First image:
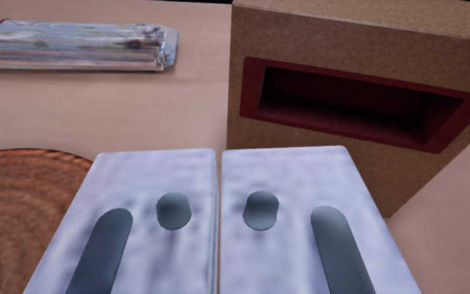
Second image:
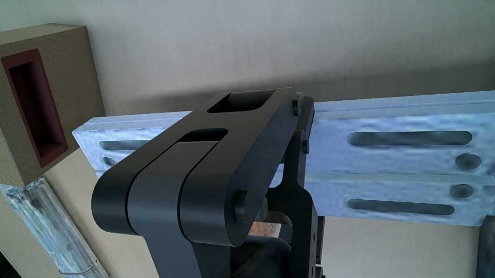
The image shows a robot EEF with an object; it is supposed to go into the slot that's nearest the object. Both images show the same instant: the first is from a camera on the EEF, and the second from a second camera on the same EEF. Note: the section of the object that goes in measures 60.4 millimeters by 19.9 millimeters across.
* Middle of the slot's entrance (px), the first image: (347, 107)
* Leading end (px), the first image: (224, 173)
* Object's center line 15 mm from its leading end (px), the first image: (224, 222)
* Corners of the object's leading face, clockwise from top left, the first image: (99, 148), (345, 143), (326, 192), (123, 198)
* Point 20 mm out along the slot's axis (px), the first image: (352, 149)
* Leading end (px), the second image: (102, 161)
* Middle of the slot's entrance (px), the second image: (39, 110)
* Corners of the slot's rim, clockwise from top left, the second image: (7, 68), (38, 59), (64, 143), (40, 159)
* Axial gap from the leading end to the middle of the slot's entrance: 37 mm
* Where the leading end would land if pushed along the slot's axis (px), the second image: (55, 153)
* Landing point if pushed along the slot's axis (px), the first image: (250, 93)
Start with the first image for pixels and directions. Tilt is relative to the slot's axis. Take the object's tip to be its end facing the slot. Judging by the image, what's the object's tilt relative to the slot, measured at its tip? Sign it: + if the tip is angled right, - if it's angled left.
-15°
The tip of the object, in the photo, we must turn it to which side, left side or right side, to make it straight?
right
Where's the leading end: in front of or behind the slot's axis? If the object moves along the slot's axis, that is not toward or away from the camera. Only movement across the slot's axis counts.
In front
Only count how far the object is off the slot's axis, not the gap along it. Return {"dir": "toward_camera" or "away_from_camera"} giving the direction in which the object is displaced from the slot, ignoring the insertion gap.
{"dir": "toward_camera"}
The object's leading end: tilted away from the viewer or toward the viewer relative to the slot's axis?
Away
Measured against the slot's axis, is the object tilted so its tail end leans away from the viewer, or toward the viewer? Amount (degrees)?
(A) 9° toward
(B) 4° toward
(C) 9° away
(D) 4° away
B
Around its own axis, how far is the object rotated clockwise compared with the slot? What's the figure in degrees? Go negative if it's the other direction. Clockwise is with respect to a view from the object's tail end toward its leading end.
-4
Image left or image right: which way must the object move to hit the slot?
Image right
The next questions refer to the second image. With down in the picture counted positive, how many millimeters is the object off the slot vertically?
27 mm
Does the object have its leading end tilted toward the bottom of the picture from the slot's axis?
Yes
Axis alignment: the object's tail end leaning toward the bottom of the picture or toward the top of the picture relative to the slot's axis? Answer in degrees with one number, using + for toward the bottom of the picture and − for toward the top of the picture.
-8
